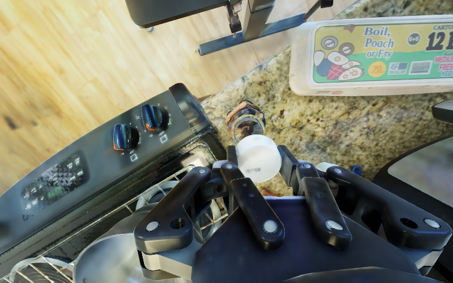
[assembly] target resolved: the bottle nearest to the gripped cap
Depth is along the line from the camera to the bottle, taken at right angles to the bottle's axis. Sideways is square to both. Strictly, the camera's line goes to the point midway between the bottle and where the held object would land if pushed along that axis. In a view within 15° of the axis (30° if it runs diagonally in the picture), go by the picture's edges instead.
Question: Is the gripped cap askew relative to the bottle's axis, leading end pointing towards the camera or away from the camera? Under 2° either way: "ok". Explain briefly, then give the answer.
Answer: Leading end at (255,153)
10 mm back along its center line: (257,159)
If it were straight, that would be at (256,157)
The difference has a component of 2.0 px away from the camera
At about 1.03 px/mm, that's 2.0 / 1.03 = 1.9 mm
Its tail end leans asin(1.9 / 10) = 11° that way, so its leading end points towards the camera
Answer: Towards
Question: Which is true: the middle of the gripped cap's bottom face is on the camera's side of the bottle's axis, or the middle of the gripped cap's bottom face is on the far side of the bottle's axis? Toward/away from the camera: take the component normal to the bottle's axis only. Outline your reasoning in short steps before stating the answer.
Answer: Leading end at (255,153), bottle at (249,134)
Gap along the axis ≈ 38.2 mm
Pushed straight on, it lands at (251,142)
Its miss has a component of 8.2 px away from the camera
Scale that way ≈ 0.84 px/mm
Offset = 8.2 / 0.84 = 9.8 mm
Answer: Far side
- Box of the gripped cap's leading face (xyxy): [234, 134, 276, 171]
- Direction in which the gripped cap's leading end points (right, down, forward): [-0.02, -0.46, 0.89]
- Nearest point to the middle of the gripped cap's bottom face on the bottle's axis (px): (252,144)
